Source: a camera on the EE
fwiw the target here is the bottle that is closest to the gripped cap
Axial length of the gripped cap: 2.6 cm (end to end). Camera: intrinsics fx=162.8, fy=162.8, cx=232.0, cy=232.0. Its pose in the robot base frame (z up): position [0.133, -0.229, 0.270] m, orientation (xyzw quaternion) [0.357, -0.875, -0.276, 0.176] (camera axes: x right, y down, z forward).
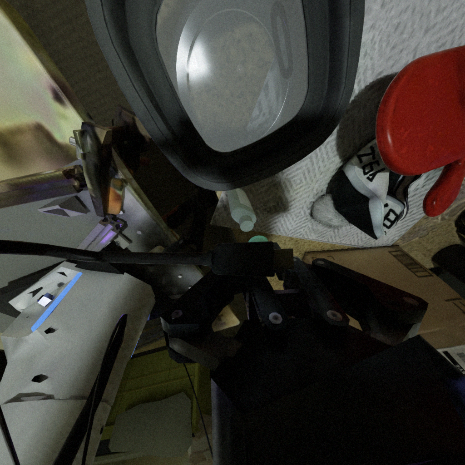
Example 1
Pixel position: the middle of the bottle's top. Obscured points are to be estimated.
(246, 226)
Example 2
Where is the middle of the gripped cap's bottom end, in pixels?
(257, 243)
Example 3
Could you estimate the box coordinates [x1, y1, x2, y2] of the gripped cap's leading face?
[247, 235, 268, 250]
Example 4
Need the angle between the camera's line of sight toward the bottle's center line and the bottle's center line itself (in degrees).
37.3°
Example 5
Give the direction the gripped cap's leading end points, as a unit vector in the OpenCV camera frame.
[-0.05, -0.62, 0.79]
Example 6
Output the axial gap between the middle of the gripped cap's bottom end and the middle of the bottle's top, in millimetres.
37.5 mm
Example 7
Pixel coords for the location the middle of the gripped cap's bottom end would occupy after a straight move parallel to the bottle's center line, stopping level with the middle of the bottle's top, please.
(251, 223)
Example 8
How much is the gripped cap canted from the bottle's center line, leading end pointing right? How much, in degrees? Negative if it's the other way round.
3.2
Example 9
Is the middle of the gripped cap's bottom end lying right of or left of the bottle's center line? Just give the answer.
Right
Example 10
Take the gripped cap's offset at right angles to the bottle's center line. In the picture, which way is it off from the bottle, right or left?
right
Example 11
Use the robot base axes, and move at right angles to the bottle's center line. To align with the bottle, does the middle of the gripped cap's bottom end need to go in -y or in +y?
+y
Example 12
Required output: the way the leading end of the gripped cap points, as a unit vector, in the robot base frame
[-0.04, -0.04, -1.00]
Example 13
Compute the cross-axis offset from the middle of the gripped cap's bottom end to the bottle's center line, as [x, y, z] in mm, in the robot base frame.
[0.9, 6.2, 0.0]
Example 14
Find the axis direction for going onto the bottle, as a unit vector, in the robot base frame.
[0.00, 0.00, -1.00]
